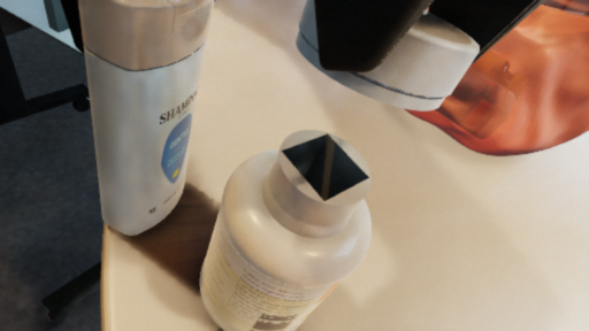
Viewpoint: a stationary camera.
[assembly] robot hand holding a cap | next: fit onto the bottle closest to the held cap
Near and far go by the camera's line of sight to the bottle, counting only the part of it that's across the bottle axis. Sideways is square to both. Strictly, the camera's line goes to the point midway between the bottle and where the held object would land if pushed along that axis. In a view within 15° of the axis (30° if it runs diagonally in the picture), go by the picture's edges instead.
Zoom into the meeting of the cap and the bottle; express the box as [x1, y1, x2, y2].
[140, 0, 460, 320]
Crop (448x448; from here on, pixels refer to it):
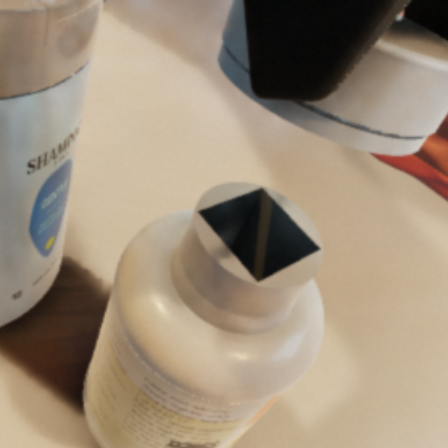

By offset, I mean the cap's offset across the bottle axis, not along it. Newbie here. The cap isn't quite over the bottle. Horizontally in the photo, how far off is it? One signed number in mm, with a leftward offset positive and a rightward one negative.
+2.8 mm

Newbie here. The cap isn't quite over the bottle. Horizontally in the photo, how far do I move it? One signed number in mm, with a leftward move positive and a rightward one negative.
-2.8 mm

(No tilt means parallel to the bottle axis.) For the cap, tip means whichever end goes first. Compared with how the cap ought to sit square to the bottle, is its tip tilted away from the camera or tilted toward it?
Toward it
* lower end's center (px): (320, 94)
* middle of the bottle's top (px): (260, 230)
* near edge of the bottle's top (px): (235, 276)
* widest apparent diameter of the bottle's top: 140 px
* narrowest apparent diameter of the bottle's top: 93 px
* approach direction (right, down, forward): [-0.31, 0.64, 0.70]
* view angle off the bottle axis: 48 deg
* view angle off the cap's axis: 74 deg
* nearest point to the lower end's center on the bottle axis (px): (334, 102)
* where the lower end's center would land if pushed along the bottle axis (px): (249, 224)
